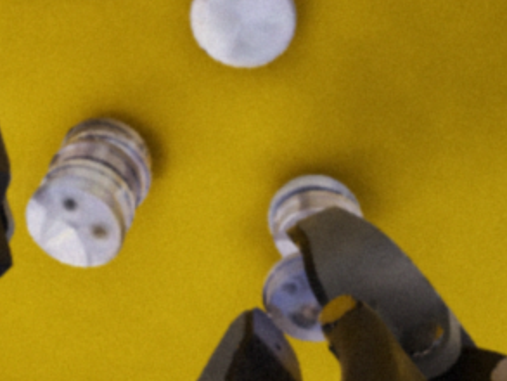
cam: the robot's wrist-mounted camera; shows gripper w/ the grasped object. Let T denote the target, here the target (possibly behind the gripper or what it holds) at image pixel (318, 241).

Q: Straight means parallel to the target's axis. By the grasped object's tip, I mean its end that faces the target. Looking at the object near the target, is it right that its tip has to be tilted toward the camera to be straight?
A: Yes
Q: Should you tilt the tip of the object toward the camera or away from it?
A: toward
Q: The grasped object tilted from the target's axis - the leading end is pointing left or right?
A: left
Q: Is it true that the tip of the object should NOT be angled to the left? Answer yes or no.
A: yes
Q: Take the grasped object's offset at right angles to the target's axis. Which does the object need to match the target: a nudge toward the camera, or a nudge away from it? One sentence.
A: It needs a nudge away from the camera.
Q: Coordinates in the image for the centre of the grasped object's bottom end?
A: (314, 290)
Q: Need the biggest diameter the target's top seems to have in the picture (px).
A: 86 px
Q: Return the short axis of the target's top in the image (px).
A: 66 px
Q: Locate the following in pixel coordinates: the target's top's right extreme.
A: (361, 243)
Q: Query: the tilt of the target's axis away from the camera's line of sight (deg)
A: 39°
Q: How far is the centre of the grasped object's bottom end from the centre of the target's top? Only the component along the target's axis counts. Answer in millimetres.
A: 21.3 mm
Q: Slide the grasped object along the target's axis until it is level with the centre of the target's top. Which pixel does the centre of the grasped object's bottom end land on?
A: (317, 237)
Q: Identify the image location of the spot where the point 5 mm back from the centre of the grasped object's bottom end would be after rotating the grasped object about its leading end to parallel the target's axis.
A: (314, 303)
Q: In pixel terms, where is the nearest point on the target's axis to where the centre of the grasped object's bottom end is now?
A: (316, 295)
